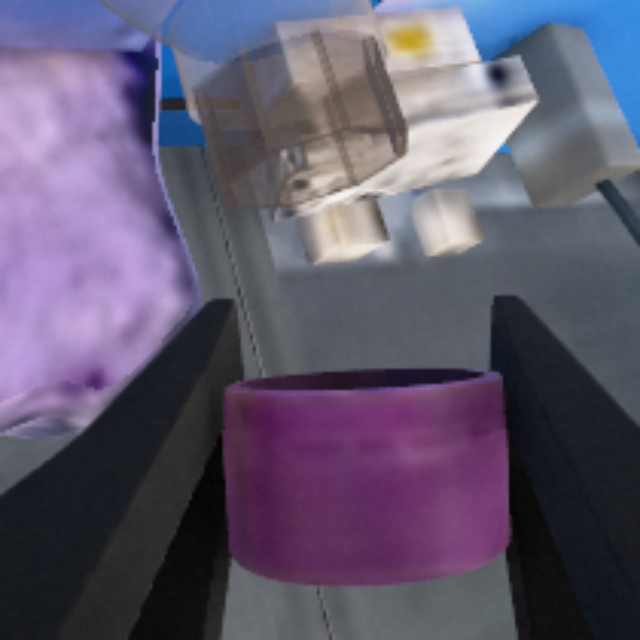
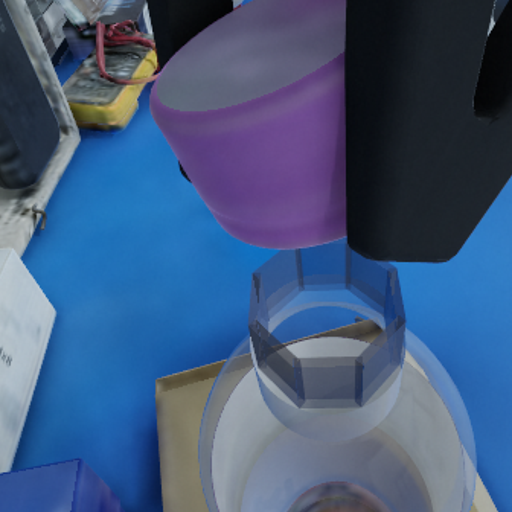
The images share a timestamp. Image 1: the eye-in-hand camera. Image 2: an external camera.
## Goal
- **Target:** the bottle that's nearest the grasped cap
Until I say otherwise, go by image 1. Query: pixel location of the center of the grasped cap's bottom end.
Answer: x=362, y=378
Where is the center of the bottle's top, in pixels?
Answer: x=316, y=170
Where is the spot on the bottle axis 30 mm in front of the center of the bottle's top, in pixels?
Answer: x=395, y=422
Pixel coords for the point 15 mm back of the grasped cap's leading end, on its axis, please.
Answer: x=369, y=529
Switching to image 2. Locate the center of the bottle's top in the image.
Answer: x=324, y=295
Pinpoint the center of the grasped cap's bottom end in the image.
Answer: x=321, y=156
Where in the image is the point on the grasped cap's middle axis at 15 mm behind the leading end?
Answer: x=273, y=51
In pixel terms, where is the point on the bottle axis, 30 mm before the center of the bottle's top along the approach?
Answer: x=317, y=140
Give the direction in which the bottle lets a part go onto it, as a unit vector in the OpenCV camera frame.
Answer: [0.08, 0.73, 0.68]
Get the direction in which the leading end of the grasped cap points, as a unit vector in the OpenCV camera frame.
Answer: [0.39, 0.71, 0.58]
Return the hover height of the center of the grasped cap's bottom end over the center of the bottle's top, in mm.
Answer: 24.8 mm
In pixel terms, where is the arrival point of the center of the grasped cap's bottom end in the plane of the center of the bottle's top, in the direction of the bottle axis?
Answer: x=326, y=277
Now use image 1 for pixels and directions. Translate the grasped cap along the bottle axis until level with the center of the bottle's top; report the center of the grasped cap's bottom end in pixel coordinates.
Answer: x=298, y=168
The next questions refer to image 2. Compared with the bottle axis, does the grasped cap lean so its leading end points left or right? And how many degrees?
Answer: right, 18.2 degrees
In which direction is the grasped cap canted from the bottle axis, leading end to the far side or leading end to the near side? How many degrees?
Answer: near side, 3.3 degrees
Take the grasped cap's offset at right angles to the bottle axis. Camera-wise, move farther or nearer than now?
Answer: Nearer
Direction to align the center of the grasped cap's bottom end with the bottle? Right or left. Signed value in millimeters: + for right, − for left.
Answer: -0.4
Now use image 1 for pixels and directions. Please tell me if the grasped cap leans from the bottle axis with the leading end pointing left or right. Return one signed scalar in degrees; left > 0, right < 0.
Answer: -15.2
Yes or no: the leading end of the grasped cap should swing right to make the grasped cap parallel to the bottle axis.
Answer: no
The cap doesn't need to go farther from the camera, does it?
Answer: Yes, it does.
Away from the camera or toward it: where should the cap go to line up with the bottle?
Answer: Away from it
